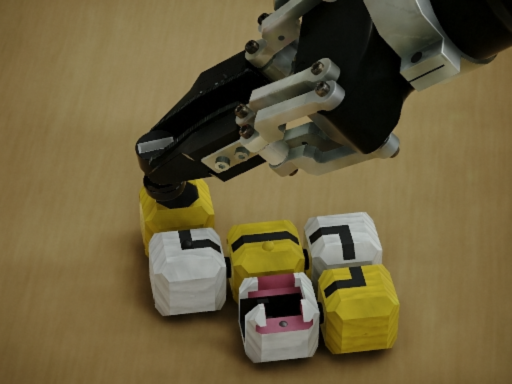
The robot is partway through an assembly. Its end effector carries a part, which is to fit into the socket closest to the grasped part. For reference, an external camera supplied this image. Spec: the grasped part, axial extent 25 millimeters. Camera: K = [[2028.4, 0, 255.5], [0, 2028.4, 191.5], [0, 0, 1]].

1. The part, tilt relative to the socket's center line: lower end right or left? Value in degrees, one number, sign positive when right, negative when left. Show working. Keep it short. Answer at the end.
Lower end at x=165, y=187
20 mm back along its center line: x=158, y=154
If it were straight, that would be at x=165, y=150
The difference has a component of 7.0 px left
At about 2.49 px/mm, that's 7.0 / 2.49 = 2.8 mm
Its tail end leans asin(2.8 / 20) = 8° that way, so its lower end points right
Answer: 8
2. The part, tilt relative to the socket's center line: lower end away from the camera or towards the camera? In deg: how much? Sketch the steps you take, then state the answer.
If it were straight, the part would be seen about 49° from end-on
It's seen about 44° from end-on
Its tail end leans 49 - 44 = 5° towards the camera, so its lower end points away from the camera
Answer: Away, 5 deg
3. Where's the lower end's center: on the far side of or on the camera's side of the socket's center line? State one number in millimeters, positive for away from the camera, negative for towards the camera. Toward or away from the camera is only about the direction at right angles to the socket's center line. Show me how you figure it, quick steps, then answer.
Lower end at x=165, y=187, socket at x=176, y=193
Gap along the axis ≈ 7.5 mm
Pushed straight in, it lands at x=166, y=201
Its miss has a component of 7.7 px towards the camera
Scale that way ≈ 1.59 px/mm
Offset = 7.7 / 1.59 = 4.8 mm
Answer: -4.8
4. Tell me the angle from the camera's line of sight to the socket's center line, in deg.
49 deg
